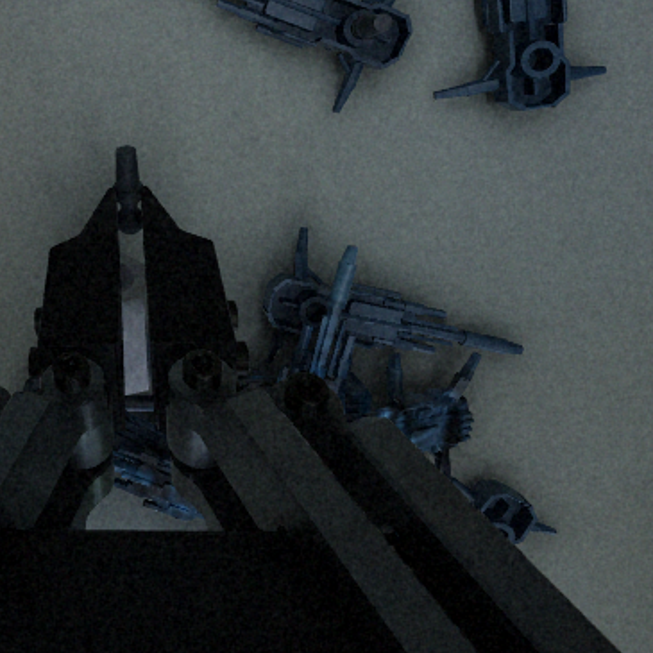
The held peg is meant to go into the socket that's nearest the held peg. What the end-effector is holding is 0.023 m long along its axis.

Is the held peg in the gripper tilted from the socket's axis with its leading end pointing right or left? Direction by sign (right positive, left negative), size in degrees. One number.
0

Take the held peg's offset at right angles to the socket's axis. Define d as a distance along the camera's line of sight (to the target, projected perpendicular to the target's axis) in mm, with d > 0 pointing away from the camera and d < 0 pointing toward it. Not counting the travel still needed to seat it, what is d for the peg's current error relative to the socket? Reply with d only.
3.1

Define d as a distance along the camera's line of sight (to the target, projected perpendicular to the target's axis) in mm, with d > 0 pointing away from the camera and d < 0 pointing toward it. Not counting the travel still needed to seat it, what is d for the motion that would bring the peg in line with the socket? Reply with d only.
-3.1

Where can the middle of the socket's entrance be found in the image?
(109, 277)

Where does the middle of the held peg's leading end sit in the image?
(130, 232)

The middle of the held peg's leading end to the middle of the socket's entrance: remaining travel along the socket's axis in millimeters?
11.5 mm

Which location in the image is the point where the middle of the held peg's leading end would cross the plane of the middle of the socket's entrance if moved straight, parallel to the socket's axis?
(133, 268)

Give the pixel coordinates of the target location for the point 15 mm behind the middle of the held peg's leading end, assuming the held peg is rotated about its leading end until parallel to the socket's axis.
(127, 180)
